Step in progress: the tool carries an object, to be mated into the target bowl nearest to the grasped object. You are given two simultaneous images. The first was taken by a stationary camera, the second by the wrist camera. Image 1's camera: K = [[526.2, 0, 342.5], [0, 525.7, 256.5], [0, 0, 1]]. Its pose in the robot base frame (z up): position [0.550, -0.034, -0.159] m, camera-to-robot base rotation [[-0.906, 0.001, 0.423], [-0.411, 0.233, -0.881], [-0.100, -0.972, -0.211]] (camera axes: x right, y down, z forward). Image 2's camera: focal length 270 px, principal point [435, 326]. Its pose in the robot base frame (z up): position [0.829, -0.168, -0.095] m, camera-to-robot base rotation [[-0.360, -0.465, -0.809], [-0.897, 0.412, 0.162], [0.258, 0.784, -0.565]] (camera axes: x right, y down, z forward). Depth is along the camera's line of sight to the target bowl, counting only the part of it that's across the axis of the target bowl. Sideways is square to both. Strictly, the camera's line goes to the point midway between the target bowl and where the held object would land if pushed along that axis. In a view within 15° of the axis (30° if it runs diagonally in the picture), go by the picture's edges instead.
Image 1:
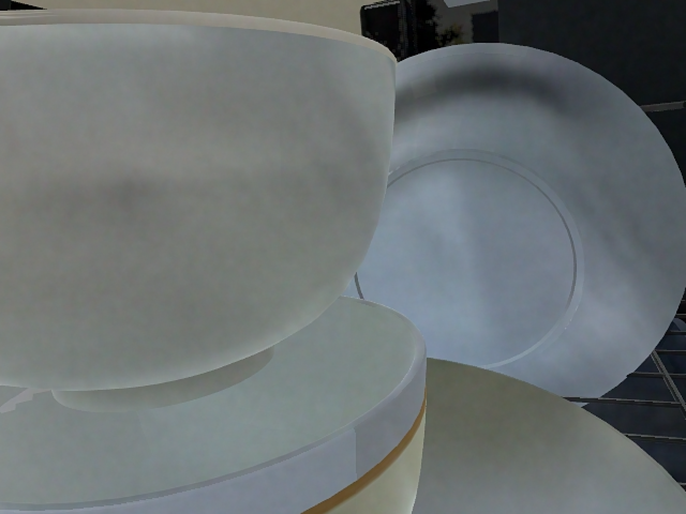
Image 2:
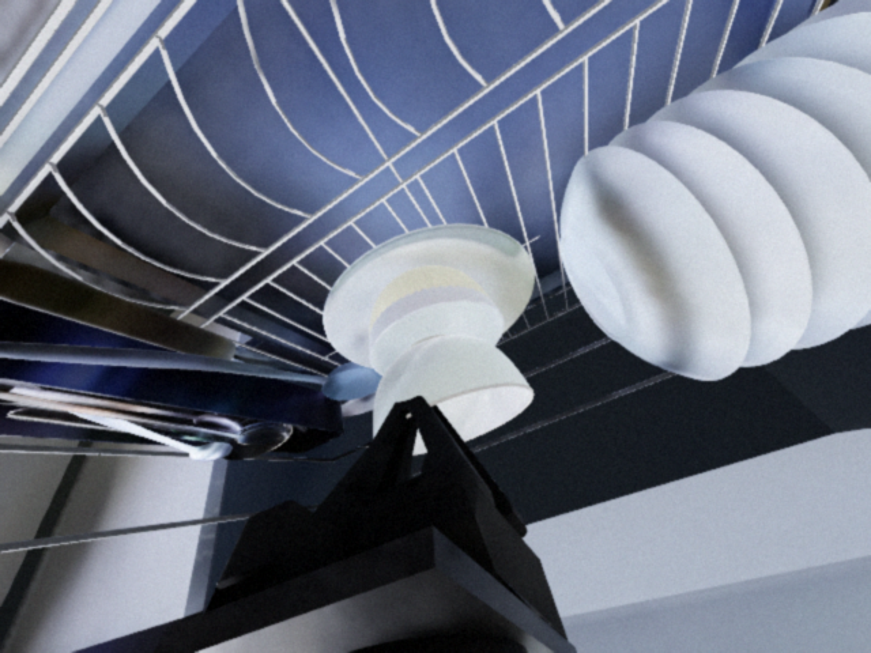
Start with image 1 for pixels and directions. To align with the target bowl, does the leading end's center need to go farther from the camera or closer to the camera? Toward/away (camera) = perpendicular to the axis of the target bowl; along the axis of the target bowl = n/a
Farther
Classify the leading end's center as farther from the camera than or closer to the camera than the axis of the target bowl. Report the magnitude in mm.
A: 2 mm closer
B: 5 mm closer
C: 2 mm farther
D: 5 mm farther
B
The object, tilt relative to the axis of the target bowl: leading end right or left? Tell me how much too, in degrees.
Left, 1°
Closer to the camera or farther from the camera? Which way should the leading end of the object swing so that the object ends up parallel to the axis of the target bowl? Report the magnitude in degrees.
Farther, 1°
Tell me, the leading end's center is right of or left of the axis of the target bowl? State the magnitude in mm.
Left, 5 mm
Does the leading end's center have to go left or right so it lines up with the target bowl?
Right
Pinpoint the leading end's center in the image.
[170, 362]
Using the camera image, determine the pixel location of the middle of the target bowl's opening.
[193, 359]
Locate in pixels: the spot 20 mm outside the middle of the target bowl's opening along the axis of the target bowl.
[180, 281]
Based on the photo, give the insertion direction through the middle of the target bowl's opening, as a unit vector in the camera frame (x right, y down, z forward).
[0.10, 0.97, 0.21]
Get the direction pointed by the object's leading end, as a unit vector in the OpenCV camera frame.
[0.09, 0.98, 0.18]
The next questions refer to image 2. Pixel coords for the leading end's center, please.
[432, 352]
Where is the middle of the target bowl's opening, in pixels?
[439, 347]
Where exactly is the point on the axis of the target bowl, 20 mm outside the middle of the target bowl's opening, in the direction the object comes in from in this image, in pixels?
[446, 368]
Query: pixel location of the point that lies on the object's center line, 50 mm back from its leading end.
[451, 409]
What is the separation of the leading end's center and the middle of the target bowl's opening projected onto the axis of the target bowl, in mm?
2 mm
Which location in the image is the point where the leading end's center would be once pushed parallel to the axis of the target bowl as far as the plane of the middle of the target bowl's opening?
[431, 350]
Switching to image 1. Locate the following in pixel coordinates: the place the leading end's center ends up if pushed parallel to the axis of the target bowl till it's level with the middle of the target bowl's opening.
[171, 371]
